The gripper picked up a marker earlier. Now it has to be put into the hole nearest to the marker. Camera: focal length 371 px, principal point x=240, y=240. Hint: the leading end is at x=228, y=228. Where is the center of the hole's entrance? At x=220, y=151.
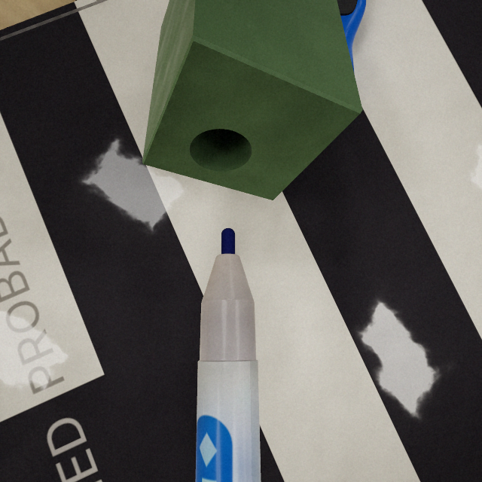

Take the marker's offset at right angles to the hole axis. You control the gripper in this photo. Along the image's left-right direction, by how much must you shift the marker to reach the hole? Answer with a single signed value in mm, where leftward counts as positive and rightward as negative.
+1.4 mm

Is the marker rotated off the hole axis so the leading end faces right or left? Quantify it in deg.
0°

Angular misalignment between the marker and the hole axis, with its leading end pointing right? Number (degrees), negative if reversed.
0

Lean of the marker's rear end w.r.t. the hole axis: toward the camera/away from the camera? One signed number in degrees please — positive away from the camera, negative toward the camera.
11

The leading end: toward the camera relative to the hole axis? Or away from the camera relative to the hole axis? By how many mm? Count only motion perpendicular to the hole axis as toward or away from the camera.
Away, 6.3 mm

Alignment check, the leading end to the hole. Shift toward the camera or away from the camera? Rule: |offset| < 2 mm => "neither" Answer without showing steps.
Toward
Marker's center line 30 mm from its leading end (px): x=228, y=415
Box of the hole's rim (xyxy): [189, 129, 251, 171]
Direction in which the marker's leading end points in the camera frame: [-0.01, -0.96, 0.28]

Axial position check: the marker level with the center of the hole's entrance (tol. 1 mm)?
No
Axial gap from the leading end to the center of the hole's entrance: 12.0 mm
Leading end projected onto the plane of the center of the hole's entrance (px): x=228, y=174
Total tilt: 11°
